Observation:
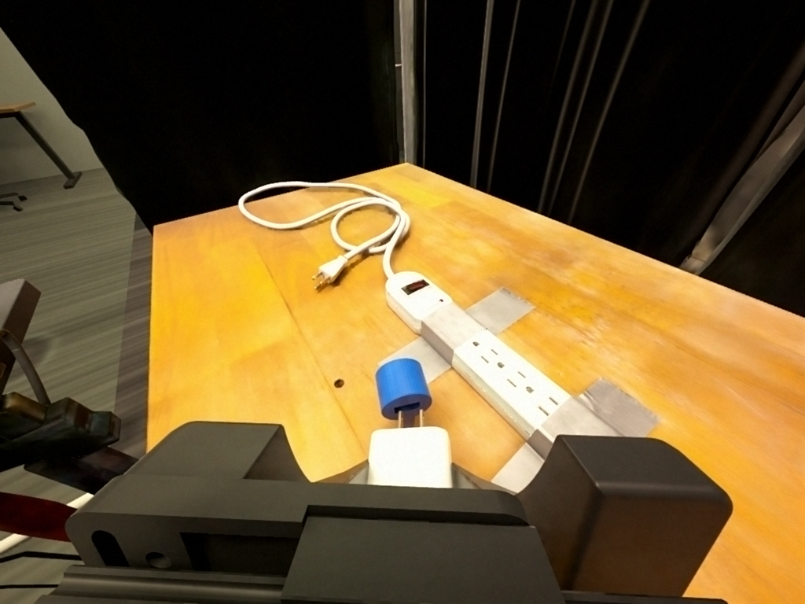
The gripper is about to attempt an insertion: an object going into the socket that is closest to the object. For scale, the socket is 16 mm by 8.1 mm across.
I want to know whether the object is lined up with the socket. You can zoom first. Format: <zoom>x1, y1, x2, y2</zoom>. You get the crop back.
<zoom>360, 370, 480, 490</zoom>
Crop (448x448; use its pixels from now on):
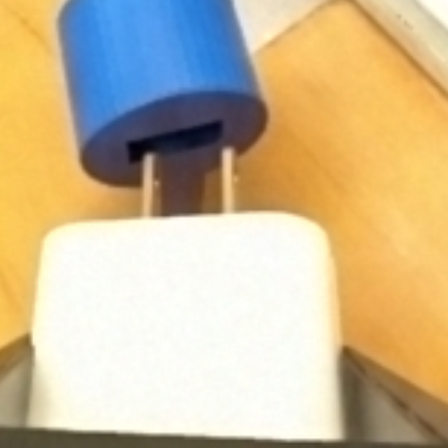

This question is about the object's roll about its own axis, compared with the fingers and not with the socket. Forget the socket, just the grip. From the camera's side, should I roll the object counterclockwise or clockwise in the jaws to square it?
clockwise

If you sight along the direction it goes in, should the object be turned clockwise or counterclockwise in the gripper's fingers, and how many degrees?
Clockwise, 13 degrees

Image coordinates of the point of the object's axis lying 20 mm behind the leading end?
(189, 285)

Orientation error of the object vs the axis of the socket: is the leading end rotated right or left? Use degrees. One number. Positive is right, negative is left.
15

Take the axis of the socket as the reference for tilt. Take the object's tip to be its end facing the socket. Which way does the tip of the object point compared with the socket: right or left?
Right

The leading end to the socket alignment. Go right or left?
Left

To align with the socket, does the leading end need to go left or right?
Left

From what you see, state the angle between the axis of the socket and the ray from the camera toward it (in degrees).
66

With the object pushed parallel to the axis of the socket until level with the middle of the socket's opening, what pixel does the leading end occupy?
(188, 140)

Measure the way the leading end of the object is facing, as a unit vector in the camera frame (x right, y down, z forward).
[0.04, -0.66, 0.75]

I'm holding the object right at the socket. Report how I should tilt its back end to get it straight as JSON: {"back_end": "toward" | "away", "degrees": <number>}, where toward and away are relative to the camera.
{"back_end": "away", "degrees": 4}

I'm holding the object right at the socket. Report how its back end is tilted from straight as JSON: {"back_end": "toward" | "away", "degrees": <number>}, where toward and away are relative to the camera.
{"back_end": "toward", "degrees": 4}

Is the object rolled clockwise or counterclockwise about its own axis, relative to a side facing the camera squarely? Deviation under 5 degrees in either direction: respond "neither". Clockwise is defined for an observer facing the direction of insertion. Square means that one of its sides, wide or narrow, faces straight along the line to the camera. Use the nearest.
Counterclockwise

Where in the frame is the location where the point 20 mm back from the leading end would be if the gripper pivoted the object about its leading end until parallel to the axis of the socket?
(224, 283)

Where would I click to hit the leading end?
(191, 153)

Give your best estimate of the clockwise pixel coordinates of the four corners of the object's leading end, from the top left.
(144, 147), (231, 141), (238, 159), (153, 165)

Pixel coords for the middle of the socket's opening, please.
(175, 142)

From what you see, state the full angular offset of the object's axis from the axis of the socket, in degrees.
15
